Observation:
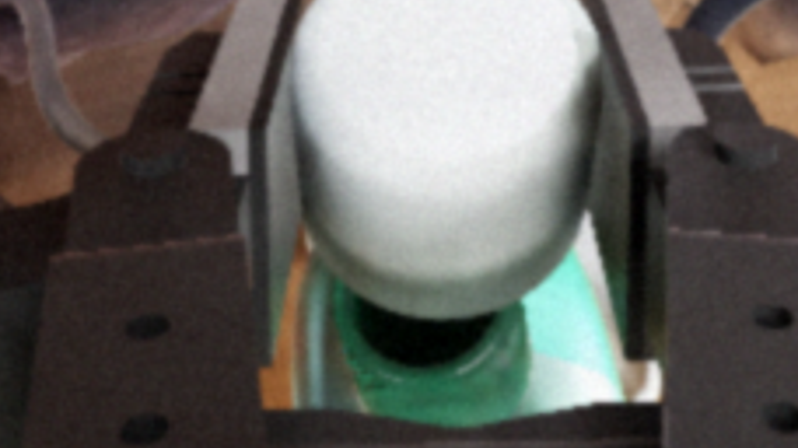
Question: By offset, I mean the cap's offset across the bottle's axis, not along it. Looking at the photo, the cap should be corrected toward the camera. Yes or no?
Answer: Yes

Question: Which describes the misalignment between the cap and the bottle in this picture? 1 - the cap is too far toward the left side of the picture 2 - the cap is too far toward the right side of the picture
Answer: 2

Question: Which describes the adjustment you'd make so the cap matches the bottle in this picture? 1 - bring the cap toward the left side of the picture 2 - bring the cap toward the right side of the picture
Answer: 1

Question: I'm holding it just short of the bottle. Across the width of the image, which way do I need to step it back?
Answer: To the left.

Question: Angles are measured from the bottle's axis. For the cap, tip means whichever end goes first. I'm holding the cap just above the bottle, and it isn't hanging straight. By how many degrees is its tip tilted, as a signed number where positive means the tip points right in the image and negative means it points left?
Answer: -7°

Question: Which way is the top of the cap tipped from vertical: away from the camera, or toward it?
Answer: away

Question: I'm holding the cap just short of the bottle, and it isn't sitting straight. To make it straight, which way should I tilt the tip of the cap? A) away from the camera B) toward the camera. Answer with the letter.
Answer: A
